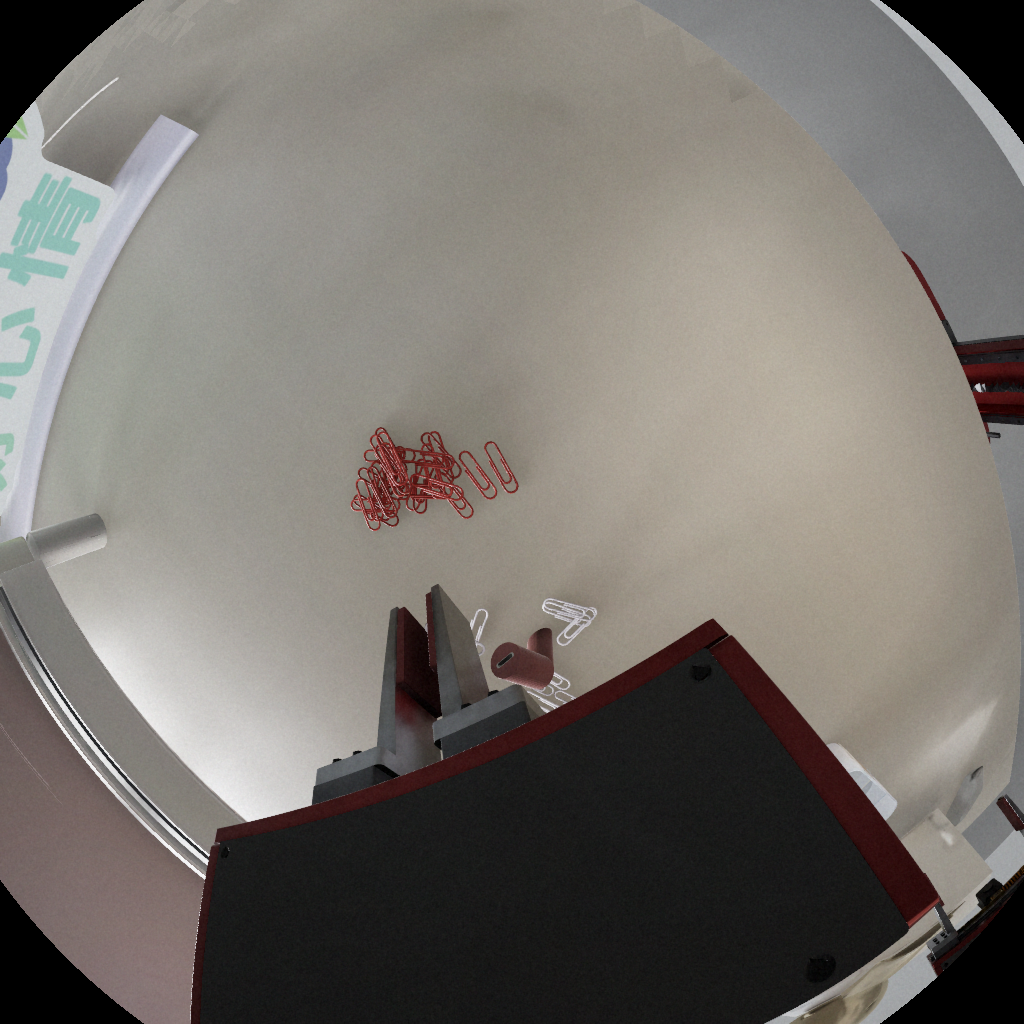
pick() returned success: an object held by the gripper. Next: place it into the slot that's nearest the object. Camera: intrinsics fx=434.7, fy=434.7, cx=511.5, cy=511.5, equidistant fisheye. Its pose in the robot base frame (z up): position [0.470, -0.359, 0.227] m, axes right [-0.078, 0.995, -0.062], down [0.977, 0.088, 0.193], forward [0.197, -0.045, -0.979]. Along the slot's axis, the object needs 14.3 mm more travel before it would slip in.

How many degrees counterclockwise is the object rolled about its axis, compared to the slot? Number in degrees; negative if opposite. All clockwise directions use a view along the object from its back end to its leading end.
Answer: 2
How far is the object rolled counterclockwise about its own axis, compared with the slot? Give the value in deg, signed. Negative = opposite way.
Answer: 2
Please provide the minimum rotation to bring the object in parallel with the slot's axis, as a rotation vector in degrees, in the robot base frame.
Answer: [-14, 7, -6]
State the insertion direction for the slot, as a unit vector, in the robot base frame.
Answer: [0.54, 0.63, -0.56]
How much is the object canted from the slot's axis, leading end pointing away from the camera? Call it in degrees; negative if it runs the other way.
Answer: -17
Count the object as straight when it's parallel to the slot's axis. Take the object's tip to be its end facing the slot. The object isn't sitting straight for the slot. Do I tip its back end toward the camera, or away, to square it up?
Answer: Toward
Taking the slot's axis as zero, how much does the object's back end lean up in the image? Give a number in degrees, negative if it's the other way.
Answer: 4
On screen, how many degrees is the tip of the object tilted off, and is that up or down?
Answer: 4°, down
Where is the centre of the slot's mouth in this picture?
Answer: (505, 660)
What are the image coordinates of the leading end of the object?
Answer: (483, 653)
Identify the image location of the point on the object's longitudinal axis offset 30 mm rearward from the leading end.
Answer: (425, 624)
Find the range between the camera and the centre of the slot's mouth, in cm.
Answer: 20.3 cm
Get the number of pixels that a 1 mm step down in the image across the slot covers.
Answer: 2.1
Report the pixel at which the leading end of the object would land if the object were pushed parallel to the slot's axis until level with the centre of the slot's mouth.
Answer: (504, 660)
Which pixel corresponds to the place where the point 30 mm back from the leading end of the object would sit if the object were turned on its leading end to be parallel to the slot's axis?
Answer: (433, 633)
